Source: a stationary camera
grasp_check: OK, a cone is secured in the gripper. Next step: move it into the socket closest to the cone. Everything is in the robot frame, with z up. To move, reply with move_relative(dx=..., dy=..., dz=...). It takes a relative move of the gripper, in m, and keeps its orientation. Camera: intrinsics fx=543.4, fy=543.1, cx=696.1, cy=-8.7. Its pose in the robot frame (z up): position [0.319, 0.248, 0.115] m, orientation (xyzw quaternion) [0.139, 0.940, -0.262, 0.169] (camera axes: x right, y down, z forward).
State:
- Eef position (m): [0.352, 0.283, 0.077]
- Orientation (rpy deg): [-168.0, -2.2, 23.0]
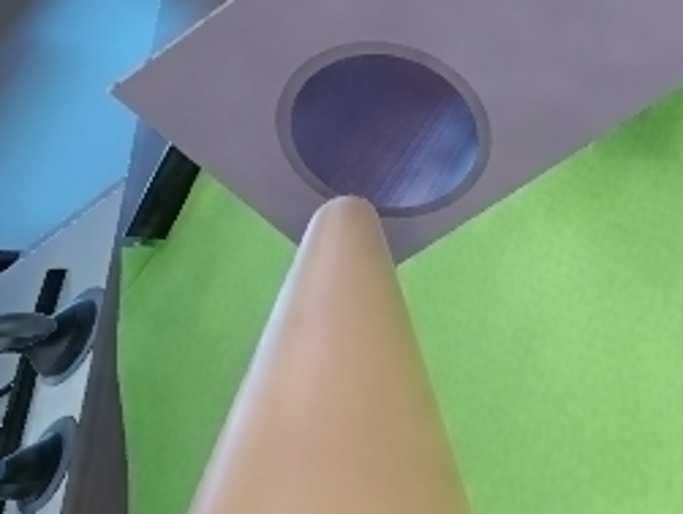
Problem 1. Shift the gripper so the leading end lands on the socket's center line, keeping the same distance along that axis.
move_relative(dx=-0.001, dy=-0.001, dz=0.001)
